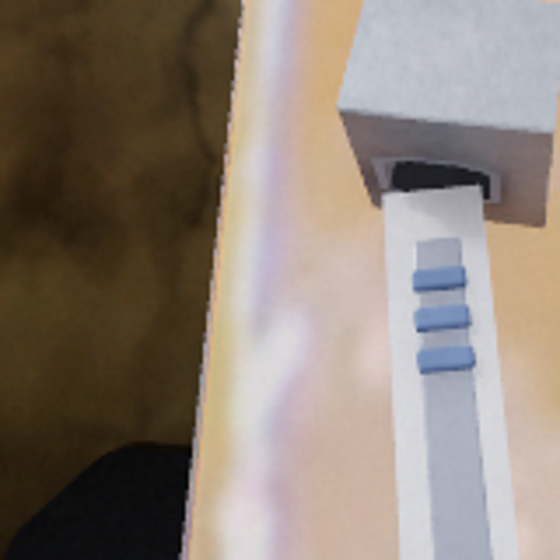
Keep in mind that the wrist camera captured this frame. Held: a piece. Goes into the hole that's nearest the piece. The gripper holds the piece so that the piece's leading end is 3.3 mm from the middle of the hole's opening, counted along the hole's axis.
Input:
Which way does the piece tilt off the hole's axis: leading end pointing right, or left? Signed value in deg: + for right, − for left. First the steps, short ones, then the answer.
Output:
Leading end at [433, 200]
50 mm back along its center line: [457, 479]
If it were straight, that would be at [385, 477]
The difference has a component of 71.1 px right
At about 6.04 px/mm, that's 71.1 / 6.04 = 11.8 mm
Its back end leans asin(11.8 / 50) = 14° that way, so its leading end points left
Answer: -14
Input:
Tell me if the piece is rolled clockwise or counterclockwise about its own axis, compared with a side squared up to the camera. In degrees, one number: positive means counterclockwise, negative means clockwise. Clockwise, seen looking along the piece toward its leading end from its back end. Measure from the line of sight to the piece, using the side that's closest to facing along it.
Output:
2
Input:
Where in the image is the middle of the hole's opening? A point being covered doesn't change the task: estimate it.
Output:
[437, 181]
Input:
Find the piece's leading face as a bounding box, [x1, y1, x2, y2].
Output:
[383, 184, 481, 214]
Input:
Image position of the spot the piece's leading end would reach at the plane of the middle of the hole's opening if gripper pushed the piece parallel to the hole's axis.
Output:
[436, 185]
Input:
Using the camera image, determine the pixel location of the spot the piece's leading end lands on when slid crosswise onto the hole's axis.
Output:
[435, 196]
